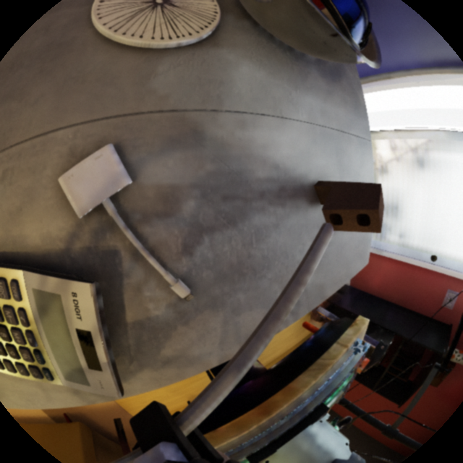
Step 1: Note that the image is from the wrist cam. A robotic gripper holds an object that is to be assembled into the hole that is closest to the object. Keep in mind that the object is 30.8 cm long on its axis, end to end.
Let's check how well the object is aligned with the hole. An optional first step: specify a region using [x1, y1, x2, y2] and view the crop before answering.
[280, 170, 380, 270]
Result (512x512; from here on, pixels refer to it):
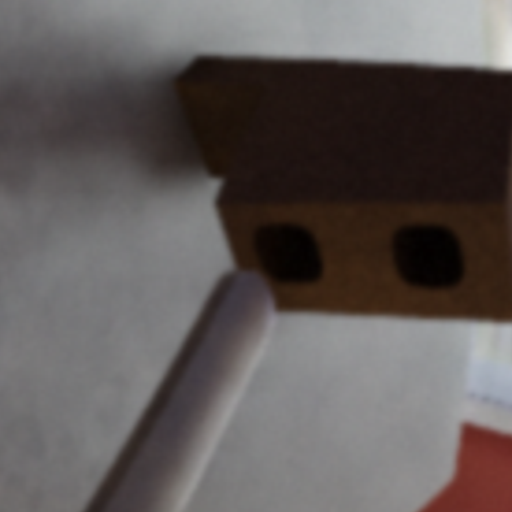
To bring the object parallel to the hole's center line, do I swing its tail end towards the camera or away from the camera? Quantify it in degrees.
away, 7 deg
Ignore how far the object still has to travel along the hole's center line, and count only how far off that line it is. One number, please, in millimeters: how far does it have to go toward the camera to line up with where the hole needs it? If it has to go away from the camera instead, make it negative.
-4 mm
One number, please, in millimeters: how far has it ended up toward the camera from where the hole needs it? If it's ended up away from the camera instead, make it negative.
+4 mm
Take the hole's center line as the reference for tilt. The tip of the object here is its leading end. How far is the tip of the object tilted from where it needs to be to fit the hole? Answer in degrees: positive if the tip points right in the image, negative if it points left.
+4°
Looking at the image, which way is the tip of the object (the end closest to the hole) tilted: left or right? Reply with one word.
right
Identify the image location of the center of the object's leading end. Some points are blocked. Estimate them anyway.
(248, 297)
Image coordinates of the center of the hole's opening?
(288, 254)
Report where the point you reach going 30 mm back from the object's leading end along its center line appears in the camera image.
(172, 431)
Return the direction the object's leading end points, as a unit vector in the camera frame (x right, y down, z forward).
[0.64, -0.60, 0.49]
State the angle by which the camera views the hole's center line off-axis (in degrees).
46 deg
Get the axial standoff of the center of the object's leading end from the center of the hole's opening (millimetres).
16 mm
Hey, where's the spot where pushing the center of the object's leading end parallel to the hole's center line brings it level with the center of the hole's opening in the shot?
(275, 228)
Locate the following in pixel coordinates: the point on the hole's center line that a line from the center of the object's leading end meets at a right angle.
(261, 322)
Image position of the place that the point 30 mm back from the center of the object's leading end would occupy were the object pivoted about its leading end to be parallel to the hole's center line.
(180, 453)
